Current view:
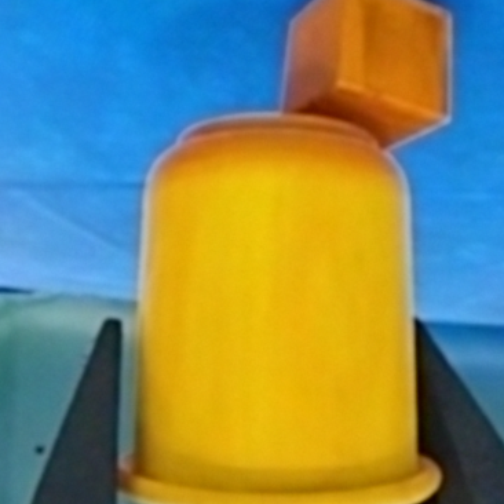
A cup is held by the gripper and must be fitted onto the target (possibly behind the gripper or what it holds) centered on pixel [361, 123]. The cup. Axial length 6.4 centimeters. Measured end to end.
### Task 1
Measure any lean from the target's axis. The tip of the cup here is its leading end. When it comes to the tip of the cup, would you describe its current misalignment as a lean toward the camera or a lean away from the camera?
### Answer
Toward
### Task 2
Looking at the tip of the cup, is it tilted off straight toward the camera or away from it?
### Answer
Toward
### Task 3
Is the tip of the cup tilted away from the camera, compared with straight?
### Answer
No
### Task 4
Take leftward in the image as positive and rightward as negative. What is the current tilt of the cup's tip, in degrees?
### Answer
5.0°
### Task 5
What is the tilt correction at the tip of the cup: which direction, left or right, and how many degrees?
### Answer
Right, 5.0°
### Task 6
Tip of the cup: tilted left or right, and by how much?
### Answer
Left by 5.0°
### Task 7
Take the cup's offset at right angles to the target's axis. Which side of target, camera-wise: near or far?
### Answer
Near.
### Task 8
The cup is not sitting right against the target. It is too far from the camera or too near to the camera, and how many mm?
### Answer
Too near to the camera, by 2.1 mm.
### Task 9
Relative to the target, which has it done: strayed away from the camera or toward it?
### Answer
toward
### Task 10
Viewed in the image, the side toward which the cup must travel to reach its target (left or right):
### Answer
Right
